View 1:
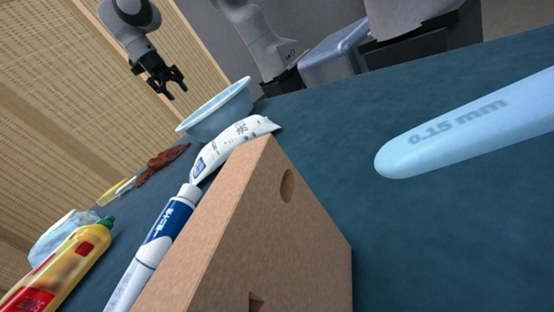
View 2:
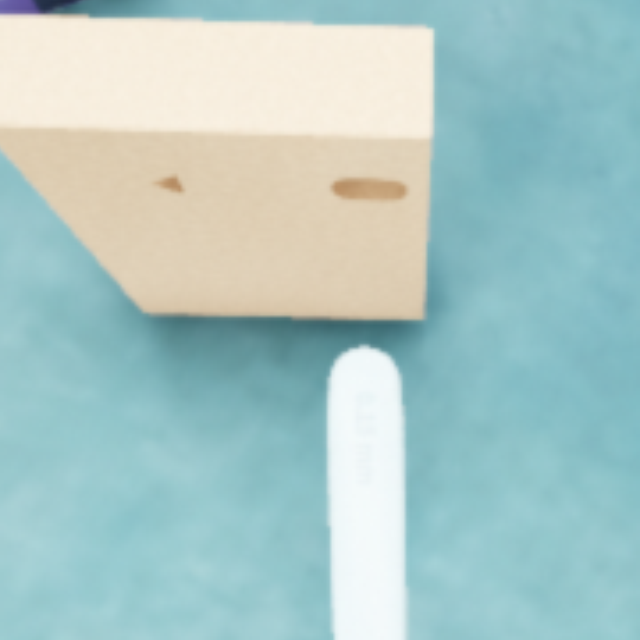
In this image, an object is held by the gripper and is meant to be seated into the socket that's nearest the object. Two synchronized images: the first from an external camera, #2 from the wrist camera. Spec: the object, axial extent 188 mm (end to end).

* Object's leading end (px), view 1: (374, 167)
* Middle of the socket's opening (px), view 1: (287, 185)
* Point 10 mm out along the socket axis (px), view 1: (309, 180)
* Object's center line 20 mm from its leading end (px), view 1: (450, 139)
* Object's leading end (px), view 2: (365, 348)
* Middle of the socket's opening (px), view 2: (369, 189)
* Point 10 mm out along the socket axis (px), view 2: (368, 237)
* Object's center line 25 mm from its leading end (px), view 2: (364, 461)
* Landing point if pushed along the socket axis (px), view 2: (368, 190)
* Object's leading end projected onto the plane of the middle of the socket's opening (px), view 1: (288, 186)

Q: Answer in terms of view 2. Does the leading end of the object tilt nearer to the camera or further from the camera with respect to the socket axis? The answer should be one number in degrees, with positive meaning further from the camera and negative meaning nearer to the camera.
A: 10

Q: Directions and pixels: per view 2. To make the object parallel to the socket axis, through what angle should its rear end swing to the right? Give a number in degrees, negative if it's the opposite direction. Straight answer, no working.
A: -1

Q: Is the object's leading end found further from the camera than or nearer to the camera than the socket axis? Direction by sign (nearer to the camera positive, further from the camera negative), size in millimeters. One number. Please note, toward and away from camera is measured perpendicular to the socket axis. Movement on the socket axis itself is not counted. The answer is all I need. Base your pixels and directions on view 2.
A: 0

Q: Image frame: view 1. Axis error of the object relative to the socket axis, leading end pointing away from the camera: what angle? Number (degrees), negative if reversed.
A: 6
